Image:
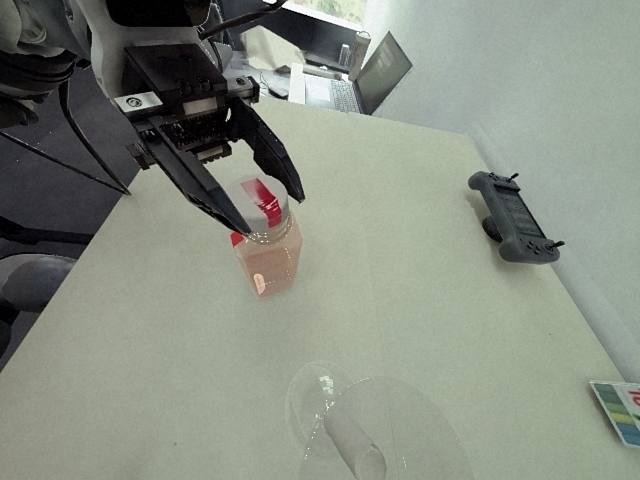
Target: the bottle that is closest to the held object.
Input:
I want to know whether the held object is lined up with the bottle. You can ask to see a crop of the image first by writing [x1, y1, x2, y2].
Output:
[200, 170, 310, 280]
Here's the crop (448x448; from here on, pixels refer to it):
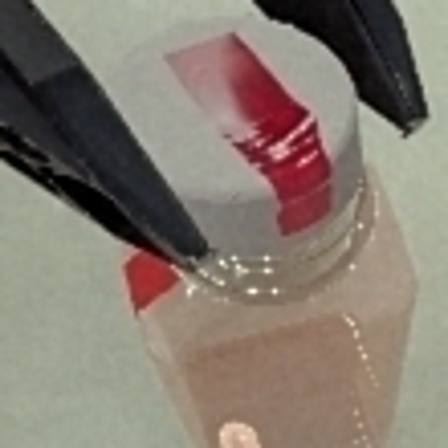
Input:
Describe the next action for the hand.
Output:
Move the held object 3.1 mm to the right and 1.0 mm further from the camera. Then push it straight on.
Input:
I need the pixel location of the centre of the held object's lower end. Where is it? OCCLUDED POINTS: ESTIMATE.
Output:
(242, 158)
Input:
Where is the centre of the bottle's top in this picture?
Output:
(261, 158)
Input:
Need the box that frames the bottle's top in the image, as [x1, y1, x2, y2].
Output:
[153, 82, 364, 245]
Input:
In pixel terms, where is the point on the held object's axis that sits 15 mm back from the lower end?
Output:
(233, 95)
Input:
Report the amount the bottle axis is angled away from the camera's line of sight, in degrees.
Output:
38°
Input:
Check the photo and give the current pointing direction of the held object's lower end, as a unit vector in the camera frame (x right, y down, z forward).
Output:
[-0.17, 0.50, 0.85]
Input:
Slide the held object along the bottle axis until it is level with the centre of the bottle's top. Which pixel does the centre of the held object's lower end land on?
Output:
(243, 164)
